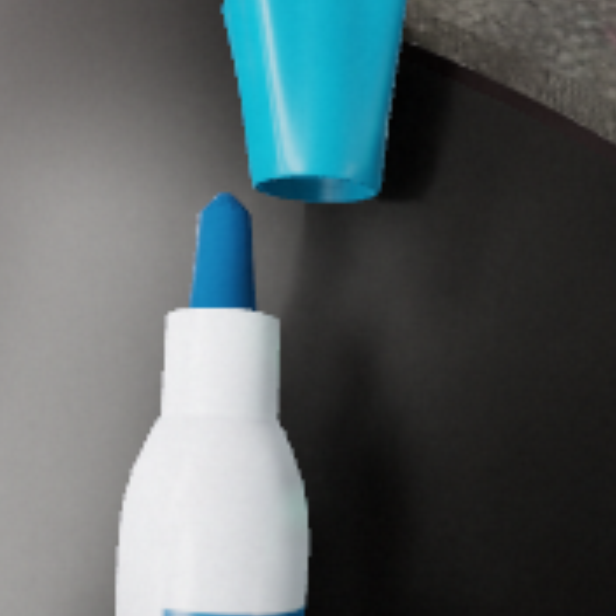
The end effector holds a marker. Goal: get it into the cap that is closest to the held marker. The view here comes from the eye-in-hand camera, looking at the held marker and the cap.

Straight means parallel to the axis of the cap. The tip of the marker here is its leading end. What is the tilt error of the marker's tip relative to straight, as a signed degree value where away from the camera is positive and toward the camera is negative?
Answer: +7.2°
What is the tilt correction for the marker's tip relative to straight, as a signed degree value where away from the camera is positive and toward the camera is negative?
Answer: -7.2°
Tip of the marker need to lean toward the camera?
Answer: Yes
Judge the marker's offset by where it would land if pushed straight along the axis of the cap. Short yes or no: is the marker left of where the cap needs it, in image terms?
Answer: Yes
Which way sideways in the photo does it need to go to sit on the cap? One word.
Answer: right
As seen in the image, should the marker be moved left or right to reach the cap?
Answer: Right
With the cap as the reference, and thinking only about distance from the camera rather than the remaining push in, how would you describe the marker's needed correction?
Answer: Further from the camera
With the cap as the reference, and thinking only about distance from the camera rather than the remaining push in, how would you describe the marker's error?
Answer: Closer to the camera than the target
